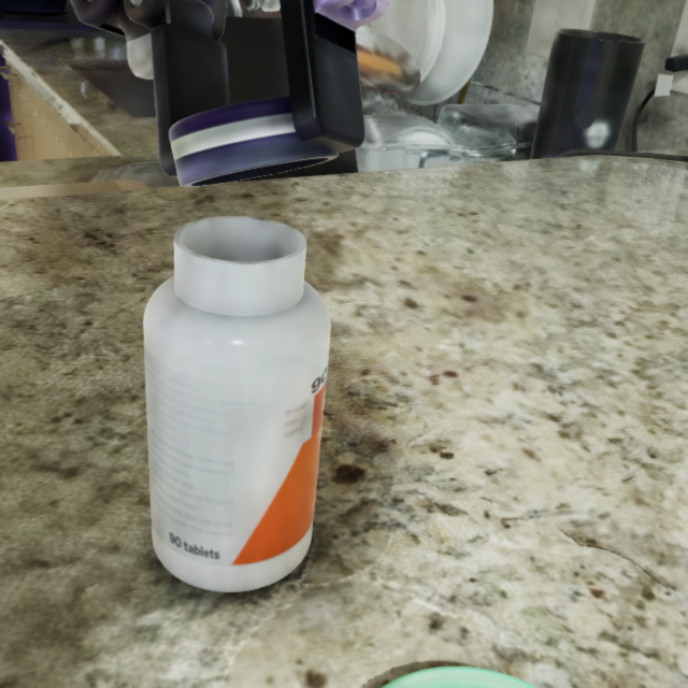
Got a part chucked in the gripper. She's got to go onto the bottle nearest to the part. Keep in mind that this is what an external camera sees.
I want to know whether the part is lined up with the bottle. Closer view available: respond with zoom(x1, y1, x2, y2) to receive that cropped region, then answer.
zoom(110, 40, 410, 340)
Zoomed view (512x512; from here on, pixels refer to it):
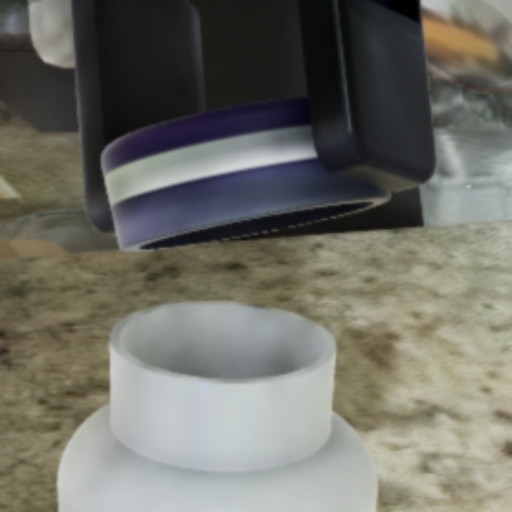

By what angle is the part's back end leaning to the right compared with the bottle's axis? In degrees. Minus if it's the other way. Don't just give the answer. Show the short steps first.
Leading end at (257, 226)
10 mm back along its center line: (242, 156)
If it were straight, that would be at (259, 157)
The difference has a component of 16.9 px to the left
At about 7.04 px/mm, that's 16.9 / 7.04 = 2.4 mm
Its back end leans asin(2.4 / 10) = 14° that way, so its leading end points to the right
So: -14

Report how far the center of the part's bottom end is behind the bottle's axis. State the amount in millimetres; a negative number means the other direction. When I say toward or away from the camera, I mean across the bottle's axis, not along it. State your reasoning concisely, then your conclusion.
Leading end at (257, 226), bottle at (224, 339)
Gap along the axis ≈ 17.7 mm
Pushed straight on, it lands at (253, 340)
Its miss has a component of 0.4 px away from the viewer
Scale that way ≈ 2.4 px/mm
Offset = 0.4 / 2.4 = 0.2 mm
So: 0.2

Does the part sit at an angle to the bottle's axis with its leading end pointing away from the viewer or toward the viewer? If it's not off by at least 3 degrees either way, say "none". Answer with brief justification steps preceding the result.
If it were straight, the part would be seen about 74° from end-on
It's seen about 94° from end-on
Its back end leans 94 - 74 = 20° away from the viewer, so its leading end points toward the viewer
So: toward

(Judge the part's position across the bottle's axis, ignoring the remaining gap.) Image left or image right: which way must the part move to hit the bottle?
Image left

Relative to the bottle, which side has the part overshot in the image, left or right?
Right
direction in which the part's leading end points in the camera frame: [0.19, 0.97, 0.18]
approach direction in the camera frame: [-0.09, 0.87, 0.48]
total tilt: 24 degrees
